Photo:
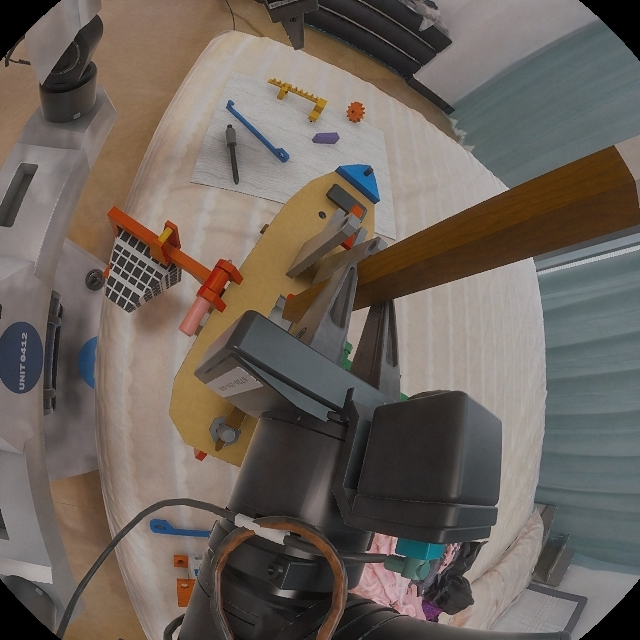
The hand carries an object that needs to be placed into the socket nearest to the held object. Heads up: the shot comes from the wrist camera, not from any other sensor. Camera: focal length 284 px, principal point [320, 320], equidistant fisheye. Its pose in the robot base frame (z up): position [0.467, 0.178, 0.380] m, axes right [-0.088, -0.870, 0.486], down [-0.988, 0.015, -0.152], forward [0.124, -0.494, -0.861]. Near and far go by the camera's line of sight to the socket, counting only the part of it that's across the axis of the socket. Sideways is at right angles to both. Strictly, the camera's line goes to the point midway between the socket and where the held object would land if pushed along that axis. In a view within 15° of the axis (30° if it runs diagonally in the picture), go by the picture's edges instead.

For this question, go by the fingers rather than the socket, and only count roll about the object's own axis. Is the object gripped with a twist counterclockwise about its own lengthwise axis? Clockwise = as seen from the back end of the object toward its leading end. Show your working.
Across its leading end, its midline runs from [292, 322] to [297, 298]
Square in the fingers, that would run from [289, 321] to [300, 300]
So it's rolled about 15° counterclockwise
=> Yes

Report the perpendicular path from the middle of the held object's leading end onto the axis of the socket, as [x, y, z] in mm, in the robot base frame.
[0.5, -0.3, 0.0]

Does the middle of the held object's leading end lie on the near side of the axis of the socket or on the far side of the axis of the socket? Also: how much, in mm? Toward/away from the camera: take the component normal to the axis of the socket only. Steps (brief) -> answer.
Leading end at [295, 310], socket at [283, 315]
Gap along the axis ≈ 26.6 mm
Pushed straight in, it lands at [283, 315]
Its miss has a component of 0.5 px to the near side
Scale that way ≈ 0.97 px/mm
Offset = 0.5 / 0.97 = 0.5 mm
=> Near side, 0.5 mm

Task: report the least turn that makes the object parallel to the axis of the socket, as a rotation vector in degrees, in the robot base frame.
[-1, 0, 0]

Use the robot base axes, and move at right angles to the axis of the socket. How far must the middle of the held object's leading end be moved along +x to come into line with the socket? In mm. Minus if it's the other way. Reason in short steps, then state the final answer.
Move toward the bottom of the picture ≈ -0.4 mm, along [-0.93, -0.37, 0.00]
Move to the far side ≈ 0.5 mm, along [0.37, -0.93, 0.00]
x: -0.4 × -0.93 + 0.5 × 0.37 = 0.6 mm
=> 0.6

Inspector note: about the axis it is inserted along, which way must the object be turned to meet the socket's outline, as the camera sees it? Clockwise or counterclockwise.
clockwise

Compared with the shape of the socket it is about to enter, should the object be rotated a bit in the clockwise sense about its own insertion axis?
Yes

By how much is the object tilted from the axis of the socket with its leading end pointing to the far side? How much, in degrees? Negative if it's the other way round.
-1

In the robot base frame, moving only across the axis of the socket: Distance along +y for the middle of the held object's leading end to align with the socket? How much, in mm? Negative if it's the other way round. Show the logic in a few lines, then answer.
Move toward the bottom of the picture ≈ -0.4 mm, along [-0.93, -0.37, 0.00]
Move to the far side ≈ 0.5 mm, along [0.37, -0.93, 0.00]
y: -0.4 × -0.37 + 0.5 × -0.93 = -0.3 mm
=> -0.3
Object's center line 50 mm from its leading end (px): [325, 297]
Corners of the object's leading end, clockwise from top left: [286, 294], [308, 302], [303, 326], [280, 318]
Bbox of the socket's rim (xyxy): [265, 294, 301, 336]
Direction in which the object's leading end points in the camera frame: [-0.50, 0.16, 0.85]
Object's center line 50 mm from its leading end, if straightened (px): [324, 297]
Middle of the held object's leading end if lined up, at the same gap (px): [295, 309]
